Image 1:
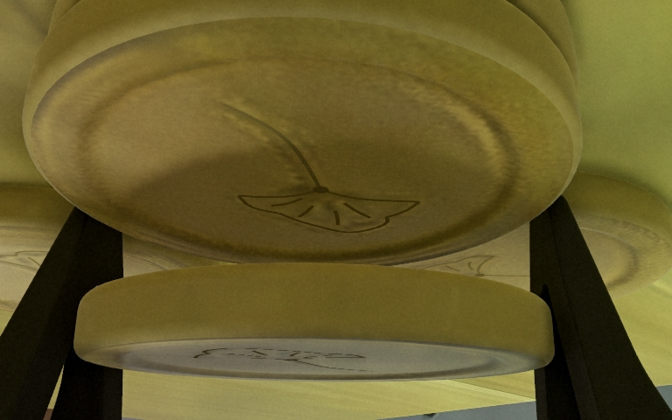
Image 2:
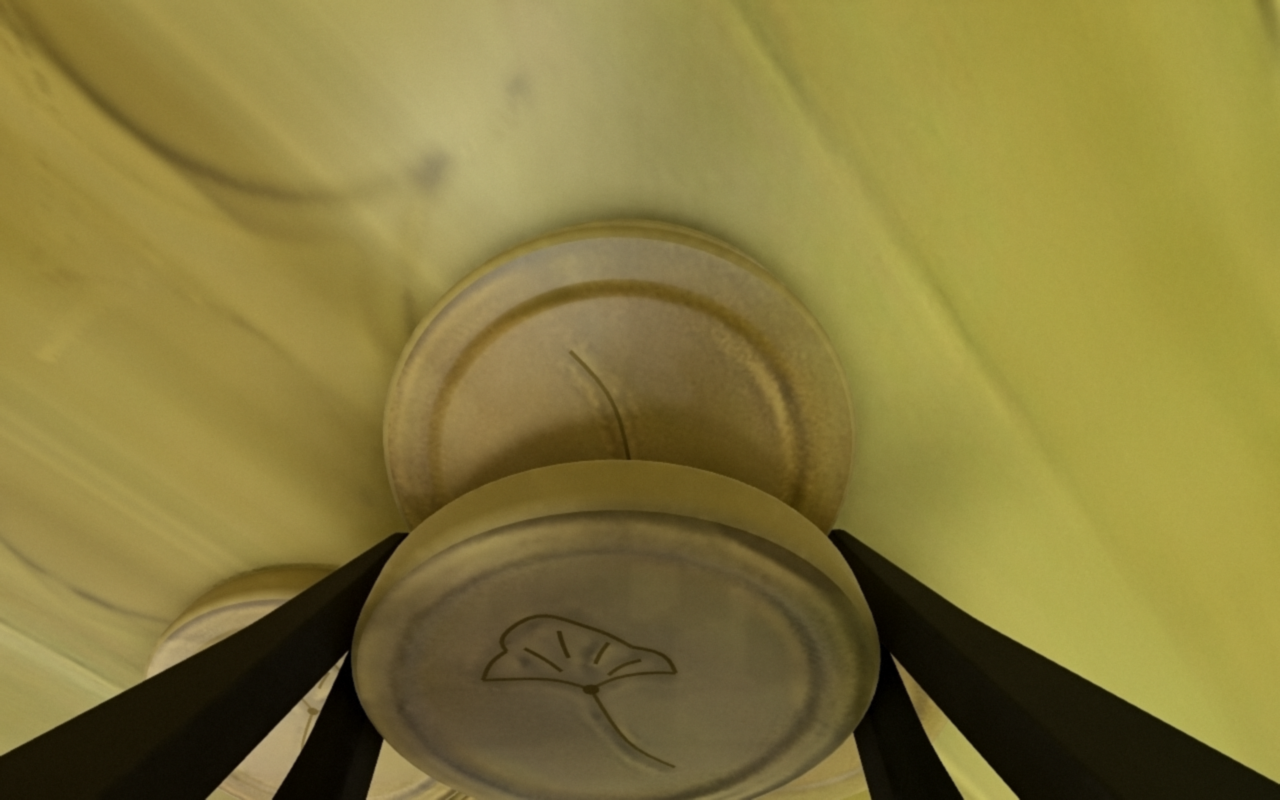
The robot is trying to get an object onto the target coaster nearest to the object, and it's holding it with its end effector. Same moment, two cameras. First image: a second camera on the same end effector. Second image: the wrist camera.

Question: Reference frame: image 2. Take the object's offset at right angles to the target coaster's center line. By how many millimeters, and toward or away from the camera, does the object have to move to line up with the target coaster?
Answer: 26.3 mm toward the camera.

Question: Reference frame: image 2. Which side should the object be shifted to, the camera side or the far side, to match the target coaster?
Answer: The camera side, 26.3 mm.

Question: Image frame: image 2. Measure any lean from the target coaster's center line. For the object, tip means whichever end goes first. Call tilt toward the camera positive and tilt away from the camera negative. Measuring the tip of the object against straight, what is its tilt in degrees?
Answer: +6.4°

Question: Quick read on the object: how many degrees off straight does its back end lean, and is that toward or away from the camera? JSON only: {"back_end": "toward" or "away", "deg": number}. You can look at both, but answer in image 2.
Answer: {"back_end": "away", "deg": 6.4}
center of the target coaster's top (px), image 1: x=305, y=185
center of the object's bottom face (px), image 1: x=316, y=313
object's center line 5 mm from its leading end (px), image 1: x=316, y=341
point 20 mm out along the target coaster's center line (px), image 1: x=300, y=315
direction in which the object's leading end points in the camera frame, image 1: [0.01, -0.95, 0.30]
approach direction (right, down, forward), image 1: [0.02, -0.91, 0.41]
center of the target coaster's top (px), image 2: x=622, y=473
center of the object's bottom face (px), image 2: x=619, y=648
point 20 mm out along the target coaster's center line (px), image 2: x=620, y=552
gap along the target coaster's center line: 12.2 mm
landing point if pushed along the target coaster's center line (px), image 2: x=620, y=595
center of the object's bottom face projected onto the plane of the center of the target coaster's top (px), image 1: x=318, y=248

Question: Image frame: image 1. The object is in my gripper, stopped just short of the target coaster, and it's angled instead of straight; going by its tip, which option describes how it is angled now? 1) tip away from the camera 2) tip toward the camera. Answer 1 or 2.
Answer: 2

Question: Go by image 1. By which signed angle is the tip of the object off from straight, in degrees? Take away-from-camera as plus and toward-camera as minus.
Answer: -6.3°

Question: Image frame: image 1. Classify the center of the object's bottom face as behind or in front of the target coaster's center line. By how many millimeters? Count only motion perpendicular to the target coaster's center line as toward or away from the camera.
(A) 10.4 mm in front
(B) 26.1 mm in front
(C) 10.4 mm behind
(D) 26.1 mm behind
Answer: D

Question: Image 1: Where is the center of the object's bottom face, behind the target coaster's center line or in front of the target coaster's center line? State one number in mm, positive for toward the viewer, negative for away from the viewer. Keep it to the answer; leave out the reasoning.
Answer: -26.1
